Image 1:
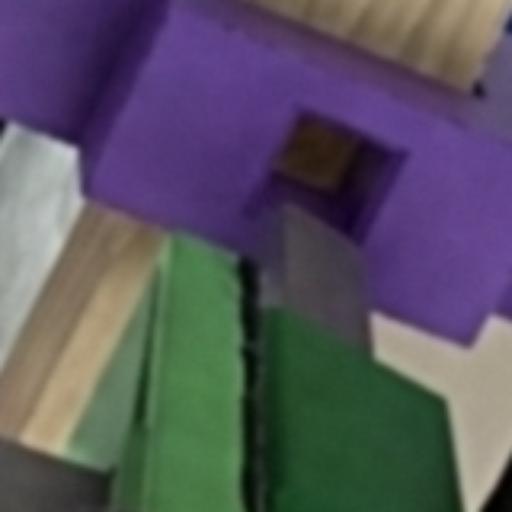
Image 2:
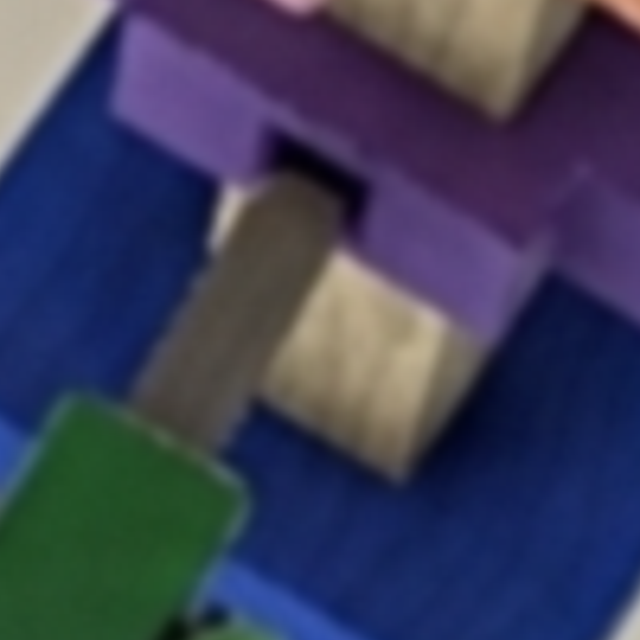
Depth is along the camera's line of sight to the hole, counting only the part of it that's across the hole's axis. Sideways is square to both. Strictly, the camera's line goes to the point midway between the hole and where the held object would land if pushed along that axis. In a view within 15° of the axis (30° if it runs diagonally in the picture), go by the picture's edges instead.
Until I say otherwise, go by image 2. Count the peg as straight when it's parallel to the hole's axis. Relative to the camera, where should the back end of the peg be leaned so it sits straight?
Away from the camera
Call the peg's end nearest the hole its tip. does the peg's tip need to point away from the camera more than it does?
no
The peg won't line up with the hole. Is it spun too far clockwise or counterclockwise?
It's spun 7° too far clockwise.
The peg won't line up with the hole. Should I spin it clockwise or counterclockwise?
Spin it 7° counterclockwise.
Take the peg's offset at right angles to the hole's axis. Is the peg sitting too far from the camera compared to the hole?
No
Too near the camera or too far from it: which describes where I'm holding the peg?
Too near the camera.
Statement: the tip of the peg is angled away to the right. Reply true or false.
false
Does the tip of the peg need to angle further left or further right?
Further right
